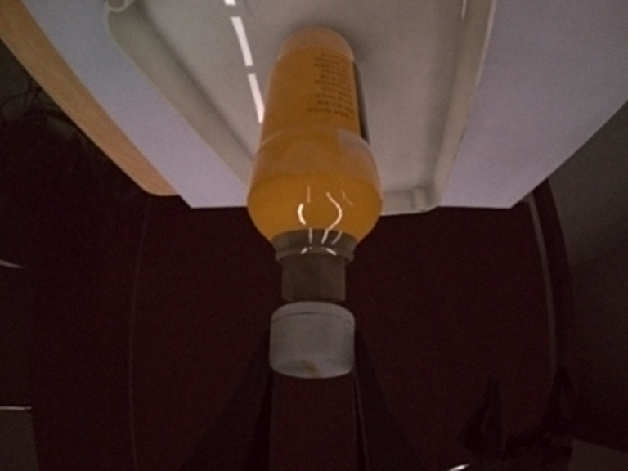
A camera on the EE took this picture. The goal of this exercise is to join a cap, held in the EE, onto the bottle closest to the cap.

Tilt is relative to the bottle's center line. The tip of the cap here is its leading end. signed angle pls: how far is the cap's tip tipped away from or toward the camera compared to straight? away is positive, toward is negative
+22.2°
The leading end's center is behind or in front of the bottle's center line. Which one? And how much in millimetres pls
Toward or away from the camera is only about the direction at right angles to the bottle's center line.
Unclear from this view: somewhere between 11 mm in front and 5 mm behind. A closer look or another angle would help.
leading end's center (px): (312, 320)
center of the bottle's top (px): (314, 299)
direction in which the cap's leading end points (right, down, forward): [0.02, -0.75, 0.66]
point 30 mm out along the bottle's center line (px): (313, 373)
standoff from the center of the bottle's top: 9 mm
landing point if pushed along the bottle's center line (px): (313, 298)
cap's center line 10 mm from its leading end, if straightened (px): (312, 346)
